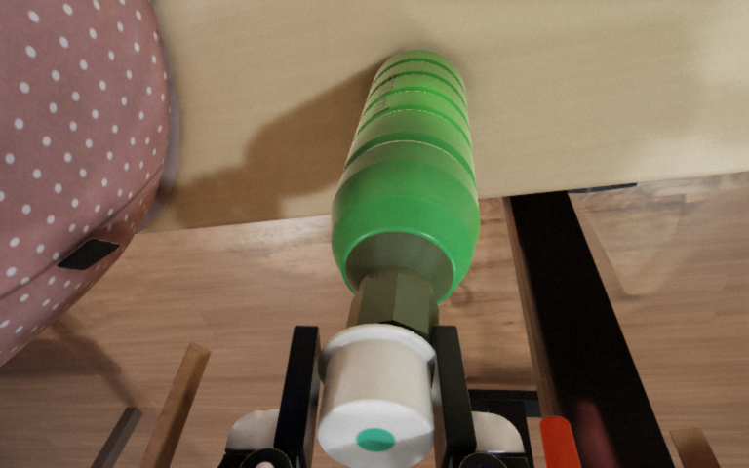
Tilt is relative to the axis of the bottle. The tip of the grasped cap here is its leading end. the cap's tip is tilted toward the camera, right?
no
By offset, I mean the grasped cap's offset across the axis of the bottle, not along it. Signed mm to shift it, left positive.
-2.9 mm
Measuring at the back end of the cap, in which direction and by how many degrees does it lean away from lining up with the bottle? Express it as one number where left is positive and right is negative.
-3.9°
